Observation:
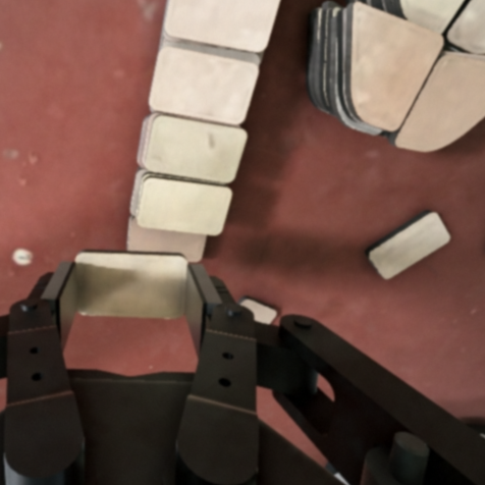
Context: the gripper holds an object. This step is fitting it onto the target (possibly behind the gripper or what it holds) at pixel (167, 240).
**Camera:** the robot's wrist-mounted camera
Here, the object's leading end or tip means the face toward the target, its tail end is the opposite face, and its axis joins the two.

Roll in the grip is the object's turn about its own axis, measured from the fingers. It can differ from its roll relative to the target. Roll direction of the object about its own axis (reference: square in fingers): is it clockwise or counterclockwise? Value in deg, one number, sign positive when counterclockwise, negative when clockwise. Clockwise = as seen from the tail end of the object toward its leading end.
-1

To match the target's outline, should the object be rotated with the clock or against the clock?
with

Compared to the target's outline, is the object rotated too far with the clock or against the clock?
against

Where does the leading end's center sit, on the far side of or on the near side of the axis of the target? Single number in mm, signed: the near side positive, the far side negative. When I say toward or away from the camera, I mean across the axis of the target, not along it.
19

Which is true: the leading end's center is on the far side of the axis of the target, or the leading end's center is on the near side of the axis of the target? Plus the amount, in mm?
19 mm to the near side

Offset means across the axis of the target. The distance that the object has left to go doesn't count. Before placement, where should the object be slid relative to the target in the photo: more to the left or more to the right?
It should be slid more to the right.

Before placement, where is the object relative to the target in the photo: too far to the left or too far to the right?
It's too far to the left.

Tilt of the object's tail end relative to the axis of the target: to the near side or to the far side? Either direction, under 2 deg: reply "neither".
near side

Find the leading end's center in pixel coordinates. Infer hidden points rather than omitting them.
(130, 281)

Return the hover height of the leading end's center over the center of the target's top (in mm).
63

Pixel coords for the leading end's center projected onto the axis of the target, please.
(188, 305)

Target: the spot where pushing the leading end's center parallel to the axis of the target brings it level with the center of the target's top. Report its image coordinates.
(124, 220)
